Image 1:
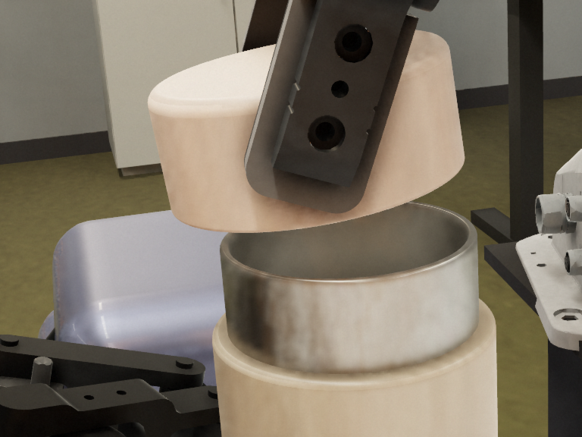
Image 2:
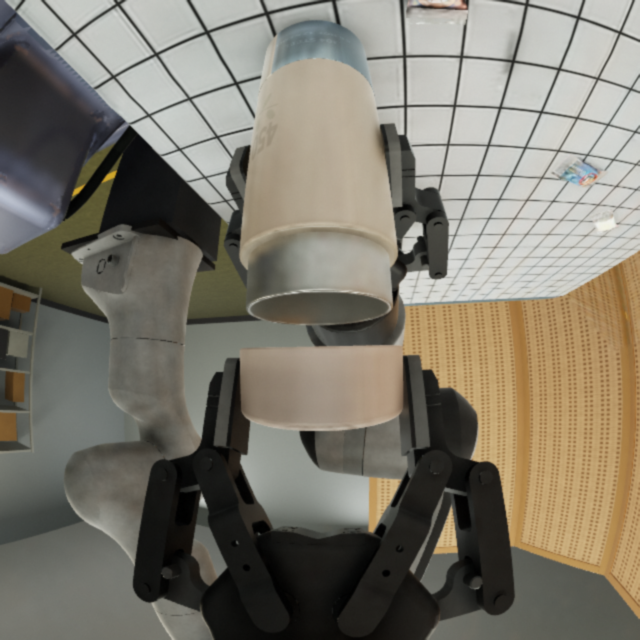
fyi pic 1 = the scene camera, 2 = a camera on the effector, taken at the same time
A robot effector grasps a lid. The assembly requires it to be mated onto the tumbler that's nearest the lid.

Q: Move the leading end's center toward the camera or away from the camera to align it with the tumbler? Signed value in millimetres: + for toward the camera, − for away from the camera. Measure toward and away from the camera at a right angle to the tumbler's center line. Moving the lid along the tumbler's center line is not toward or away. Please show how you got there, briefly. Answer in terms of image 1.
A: Image 1: leading end at (316, 180), tumbler at (347, 234)
Image 2: leading end at (321, 347), tumbler at (319, 312)
Let g be the gap along the axis, d the offset away from image 1's camera, and s the offset to the right in image 1
s ≈ -5.9 mm
In image 1 it looks 12.0 mm out along the axis: 0.95 g + 0.32 d = 12.0
In image 2 it looks 0.4 mm across the axis (right is positive): -1.0 d + 0.03 s = 0.4
Solving: g = 12.8 mm, d = -0.6 mm
Answer: -0.6
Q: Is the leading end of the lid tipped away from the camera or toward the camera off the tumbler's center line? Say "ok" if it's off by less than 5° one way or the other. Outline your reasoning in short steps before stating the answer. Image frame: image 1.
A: If it were straight, the lid would be seen about 74° from end-on
It's seen about 74° from end-on
Its rear end leans 74 - 74 = 0°
Answer: ok
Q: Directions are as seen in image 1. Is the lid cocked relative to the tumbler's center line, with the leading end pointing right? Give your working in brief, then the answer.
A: Leading end at (316, 180)
10 mm back along its center line: (308, 136)
If it were straight, that would be at (313, 135)
The difference has a component of 5.1 px left
At about 4.7 px/mm, that's 5.1 / 4.7 = 1.1 mm
Its rear end leans asin(1.1 / 10) = 6° that way, so its leading end points right
Answer: Yes
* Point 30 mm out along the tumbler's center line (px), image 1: (339, 100)
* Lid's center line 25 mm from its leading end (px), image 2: (322, 409)
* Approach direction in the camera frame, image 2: [-0.02, -0.98, 0.20]
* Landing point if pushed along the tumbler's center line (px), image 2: (320, 315)
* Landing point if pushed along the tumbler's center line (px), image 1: (320, 237)
